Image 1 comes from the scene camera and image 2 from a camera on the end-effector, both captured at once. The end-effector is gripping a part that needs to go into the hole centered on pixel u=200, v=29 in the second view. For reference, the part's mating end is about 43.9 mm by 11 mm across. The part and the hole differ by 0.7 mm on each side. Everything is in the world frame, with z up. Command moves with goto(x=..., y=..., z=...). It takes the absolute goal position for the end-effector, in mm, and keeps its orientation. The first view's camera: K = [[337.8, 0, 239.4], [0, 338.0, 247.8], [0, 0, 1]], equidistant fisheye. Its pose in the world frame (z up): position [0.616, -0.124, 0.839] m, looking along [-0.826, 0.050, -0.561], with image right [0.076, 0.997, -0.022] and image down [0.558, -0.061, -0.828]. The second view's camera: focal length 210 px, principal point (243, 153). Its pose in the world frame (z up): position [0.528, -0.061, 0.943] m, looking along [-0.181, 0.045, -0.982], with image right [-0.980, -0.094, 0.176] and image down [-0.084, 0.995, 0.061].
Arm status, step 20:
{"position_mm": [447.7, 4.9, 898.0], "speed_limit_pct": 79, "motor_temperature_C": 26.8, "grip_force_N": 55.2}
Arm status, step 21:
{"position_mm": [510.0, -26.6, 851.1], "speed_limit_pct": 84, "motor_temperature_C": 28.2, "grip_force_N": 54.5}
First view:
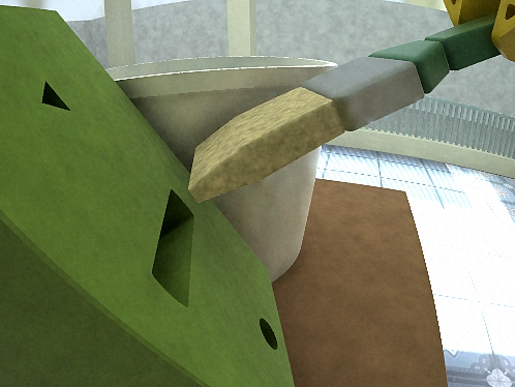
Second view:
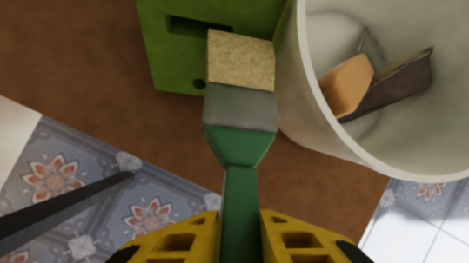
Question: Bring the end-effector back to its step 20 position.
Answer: goto(x=447.7, y=4.9, z=898.0)
